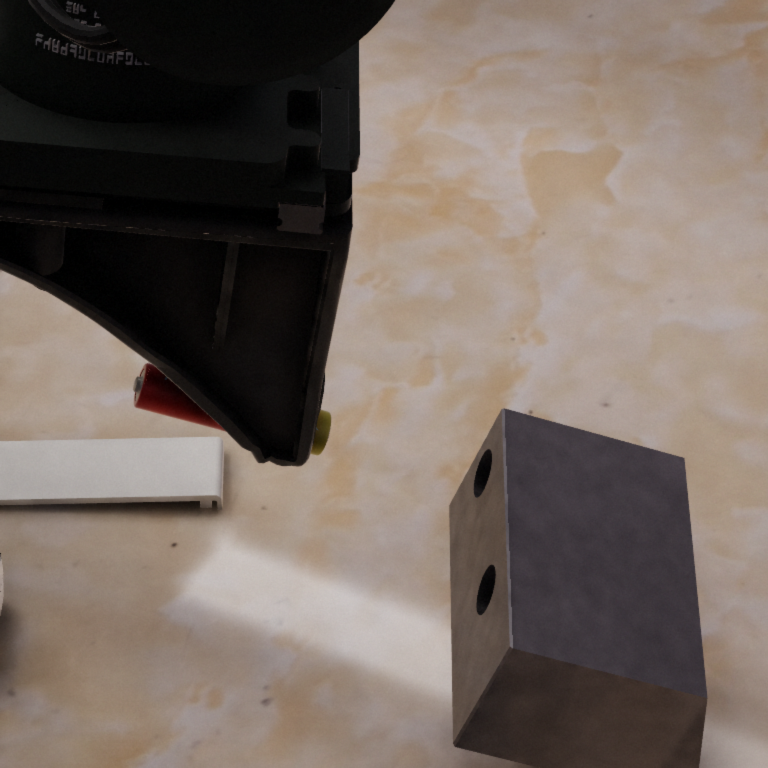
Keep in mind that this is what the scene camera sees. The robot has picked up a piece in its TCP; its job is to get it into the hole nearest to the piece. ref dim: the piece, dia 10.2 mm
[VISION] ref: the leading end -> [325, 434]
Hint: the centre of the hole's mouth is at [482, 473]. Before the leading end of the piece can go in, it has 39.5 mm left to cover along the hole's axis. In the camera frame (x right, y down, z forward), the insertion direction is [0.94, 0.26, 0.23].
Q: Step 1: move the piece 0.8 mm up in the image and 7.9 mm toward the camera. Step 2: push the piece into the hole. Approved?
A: Not yet. That move goes the wrong way. Shift the piece 0.8 mm up in the image and 7.9 mm away from the camera. Then push it straight in.
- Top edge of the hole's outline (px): [489, 449]
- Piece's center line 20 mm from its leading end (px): [240, 411]
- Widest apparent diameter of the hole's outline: 50 px
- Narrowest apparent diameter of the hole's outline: 14 px
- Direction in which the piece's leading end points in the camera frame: [0.94, 0.26, 0.23]
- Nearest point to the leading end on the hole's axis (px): [319, 429]
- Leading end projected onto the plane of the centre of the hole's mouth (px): [491, 479]
